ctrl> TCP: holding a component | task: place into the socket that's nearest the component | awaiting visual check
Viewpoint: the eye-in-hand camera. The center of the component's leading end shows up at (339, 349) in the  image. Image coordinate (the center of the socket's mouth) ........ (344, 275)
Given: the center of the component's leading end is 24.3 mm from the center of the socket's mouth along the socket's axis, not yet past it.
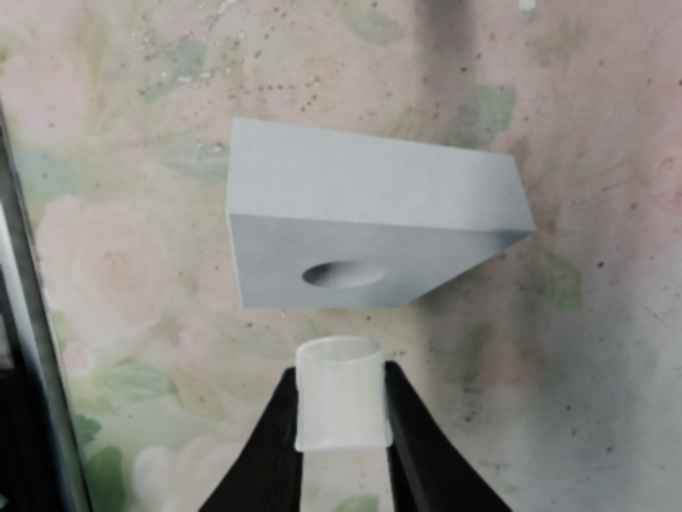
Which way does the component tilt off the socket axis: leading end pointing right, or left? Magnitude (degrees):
right, 0.2 degrees
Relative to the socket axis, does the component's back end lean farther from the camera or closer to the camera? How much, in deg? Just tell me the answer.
closer, 11.6 degrees
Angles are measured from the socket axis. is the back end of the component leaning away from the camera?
no
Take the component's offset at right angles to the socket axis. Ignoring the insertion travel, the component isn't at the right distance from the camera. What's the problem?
It's too close to the camera.
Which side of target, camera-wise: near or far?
Near.
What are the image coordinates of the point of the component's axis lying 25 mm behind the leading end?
(344, 447)
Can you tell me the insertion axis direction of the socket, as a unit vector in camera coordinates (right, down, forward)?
[-0.06, -0.93, 0.37]
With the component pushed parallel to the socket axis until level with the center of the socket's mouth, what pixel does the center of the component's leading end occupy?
(335, 272)
